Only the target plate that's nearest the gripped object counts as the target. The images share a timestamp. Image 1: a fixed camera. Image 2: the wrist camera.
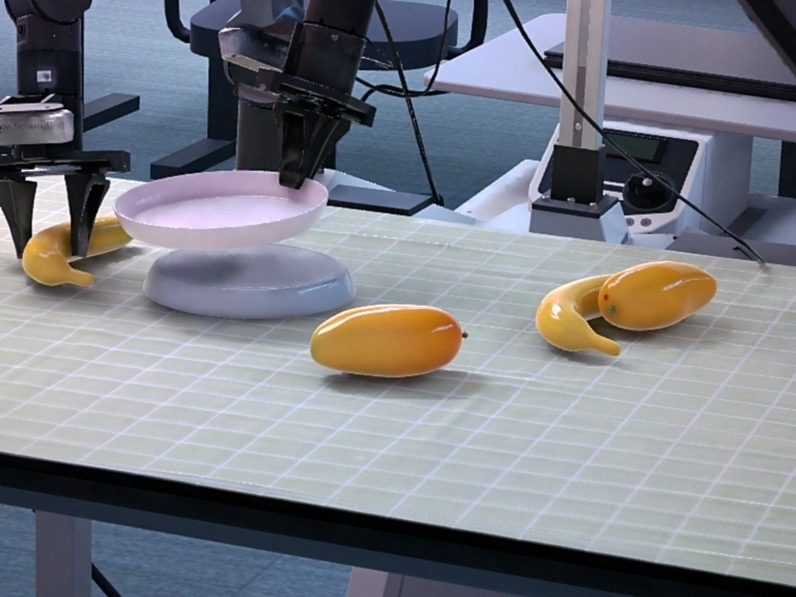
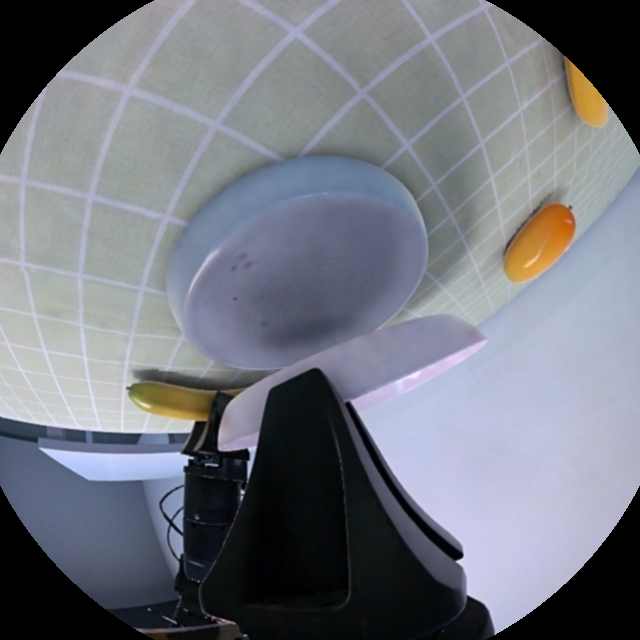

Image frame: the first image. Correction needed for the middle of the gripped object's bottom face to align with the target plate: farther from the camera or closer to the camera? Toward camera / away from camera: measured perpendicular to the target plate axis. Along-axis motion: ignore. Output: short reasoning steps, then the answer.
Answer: The first image: leading end at [222, 223], target plate at [250, 264]
The second image: leading end at [346, 379], target plate at [317, 312]
Let g be the gap along the axis, d the offset away from the first image's camera, and s the offset to the right in the first image
s ≈ -24.7 mm
In the first image it looks 34.6 mm out along the axis: 0.97 g + 0.26 d = 34.6
In the second image it looks 0.2 mm across the axis (right is positive): -0.83 d + 0.56 s = 0.2
Solving: g = 40.2 mm, d = -16.9 mm
So: Farther

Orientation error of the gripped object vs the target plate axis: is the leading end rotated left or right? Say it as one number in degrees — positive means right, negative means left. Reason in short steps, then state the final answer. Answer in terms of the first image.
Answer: Leading end at [222, 223]
20 mm back along its center line: [221, 201]
If it were straight, that would be at [222, 200]
The difference has a component of 1.7 px left
At about 1.17 px/mm, that's 1.7 / 1.17 = 1.5 mm
Its back end leans asin(1.5 / 20) = 4° that way, so its leading end points right
So: 4

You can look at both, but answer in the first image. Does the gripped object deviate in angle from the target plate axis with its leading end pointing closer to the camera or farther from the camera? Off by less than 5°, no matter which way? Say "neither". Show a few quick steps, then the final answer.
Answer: If it were straight, the gripped object would be seen about 76° from end-on
It's seen about 74° from end-on
Its back end leans 76 - 74 = 2° closer to the camera, so its leading end points farther from the camera
So: neither

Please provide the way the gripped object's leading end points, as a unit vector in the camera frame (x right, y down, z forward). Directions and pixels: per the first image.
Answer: [0.04, 0.95, 0.30]

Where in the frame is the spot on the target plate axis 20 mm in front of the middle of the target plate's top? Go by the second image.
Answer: [328, 338]

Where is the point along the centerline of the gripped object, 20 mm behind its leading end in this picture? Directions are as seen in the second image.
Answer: [357, 405]

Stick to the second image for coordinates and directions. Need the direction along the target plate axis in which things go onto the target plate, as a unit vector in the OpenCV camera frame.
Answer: [-0.34, -0.80, 0.49]

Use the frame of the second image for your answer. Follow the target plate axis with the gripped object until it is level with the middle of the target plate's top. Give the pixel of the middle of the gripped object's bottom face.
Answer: [326, 331]

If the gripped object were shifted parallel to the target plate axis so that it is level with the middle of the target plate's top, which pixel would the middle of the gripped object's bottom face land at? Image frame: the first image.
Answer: [221, 269]
